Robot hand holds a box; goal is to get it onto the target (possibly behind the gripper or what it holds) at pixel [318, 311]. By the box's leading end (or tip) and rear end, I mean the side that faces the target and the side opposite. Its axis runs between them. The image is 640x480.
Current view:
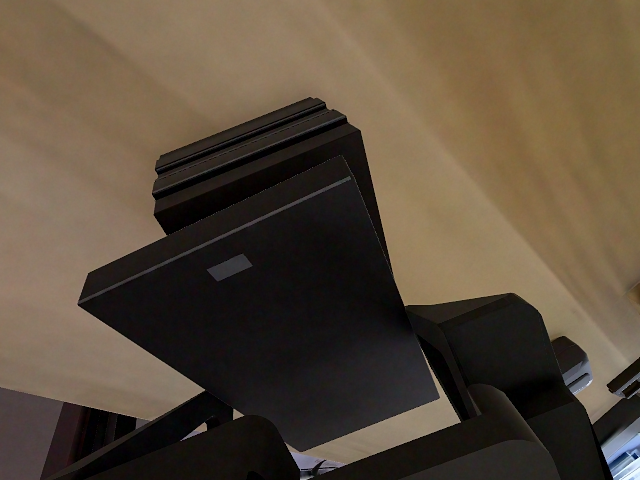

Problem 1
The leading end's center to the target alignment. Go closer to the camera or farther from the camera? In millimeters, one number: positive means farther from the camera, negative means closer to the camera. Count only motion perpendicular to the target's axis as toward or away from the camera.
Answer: 7.2
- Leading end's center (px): (310, 340)

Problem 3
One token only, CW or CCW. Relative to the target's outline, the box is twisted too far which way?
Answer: CCW
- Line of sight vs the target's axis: 44 deg

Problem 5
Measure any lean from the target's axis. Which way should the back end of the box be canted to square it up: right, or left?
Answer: It should be canted right.

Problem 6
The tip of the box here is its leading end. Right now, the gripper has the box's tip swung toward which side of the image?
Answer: Right

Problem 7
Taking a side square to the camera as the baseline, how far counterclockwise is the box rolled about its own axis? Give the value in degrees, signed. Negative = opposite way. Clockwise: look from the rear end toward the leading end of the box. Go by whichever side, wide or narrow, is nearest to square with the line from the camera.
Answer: 15
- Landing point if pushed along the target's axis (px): (298, 308)
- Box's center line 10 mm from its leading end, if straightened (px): (317, 356)

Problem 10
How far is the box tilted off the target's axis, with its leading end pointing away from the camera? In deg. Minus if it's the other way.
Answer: -9
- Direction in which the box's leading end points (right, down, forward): [-0.21, -0.64, 0.73]
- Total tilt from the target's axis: 12 deg
